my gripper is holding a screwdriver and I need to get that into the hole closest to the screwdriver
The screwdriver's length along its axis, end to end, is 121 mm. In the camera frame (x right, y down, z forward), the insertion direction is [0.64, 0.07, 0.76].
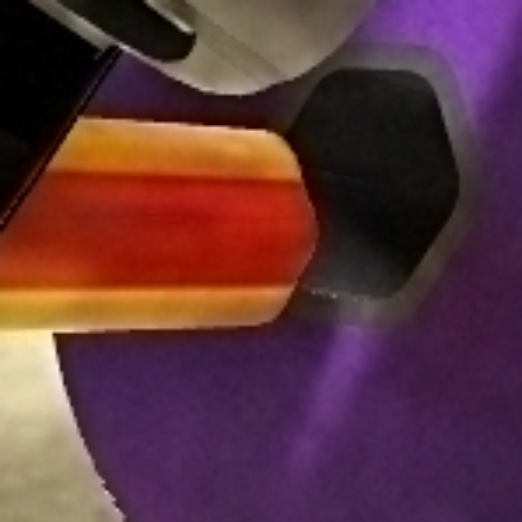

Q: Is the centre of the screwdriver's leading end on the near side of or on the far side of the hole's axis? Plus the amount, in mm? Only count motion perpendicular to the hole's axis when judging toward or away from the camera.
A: Far side, 4.1 mm
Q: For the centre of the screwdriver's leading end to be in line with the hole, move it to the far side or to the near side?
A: Near side
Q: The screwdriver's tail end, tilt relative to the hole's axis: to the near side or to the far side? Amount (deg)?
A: Far side, 1 deg
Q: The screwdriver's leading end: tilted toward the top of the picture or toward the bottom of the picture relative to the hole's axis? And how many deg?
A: Up, 7 deg
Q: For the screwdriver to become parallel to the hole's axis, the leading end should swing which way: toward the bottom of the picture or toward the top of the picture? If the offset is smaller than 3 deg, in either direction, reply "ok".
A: Down
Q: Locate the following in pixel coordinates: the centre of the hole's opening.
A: (358, 183)
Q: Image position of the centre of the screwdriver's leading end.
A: (253, 225)
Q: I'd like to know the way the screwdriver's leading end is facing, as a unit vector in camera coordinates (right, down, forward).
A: [0.68, -0.05, 0.73]
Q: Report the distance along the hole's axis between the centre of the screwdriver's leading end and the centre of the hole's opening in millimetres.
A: 3.5 mm
